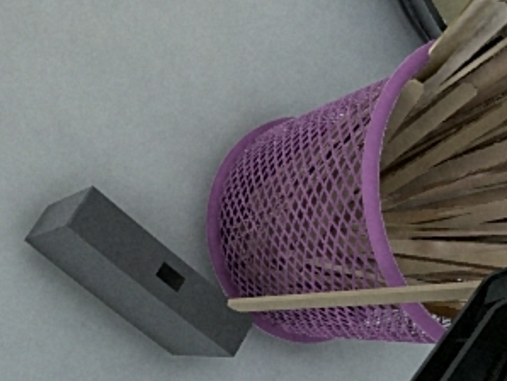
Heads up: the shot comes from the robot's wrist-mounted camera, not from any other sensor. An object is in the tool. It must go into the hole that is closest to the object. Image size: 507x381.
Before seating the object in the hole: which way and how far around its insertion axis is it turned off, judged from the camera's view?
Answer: counterclockwise 10°
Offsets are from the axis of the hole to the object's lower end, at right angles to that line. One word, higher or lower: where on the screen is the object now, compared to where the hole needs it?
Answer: lower
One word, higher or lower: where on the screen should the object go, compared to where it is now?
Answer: higher
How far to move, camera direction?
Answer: 5.8 mm toward the camera.
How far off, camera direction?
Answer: 5.8 mm too far from the camera.
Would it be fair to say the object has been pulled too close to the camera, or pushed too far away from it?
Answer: pushed
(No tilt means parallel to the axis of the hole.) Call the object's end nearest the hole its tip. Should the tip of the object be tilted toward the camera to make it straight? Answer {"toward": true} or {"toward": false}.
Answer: {"toward": false}
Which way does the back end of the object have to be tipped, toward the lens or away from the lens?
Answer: Toward the lens
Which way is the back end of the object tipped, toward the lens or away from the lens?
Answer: Away from the lens
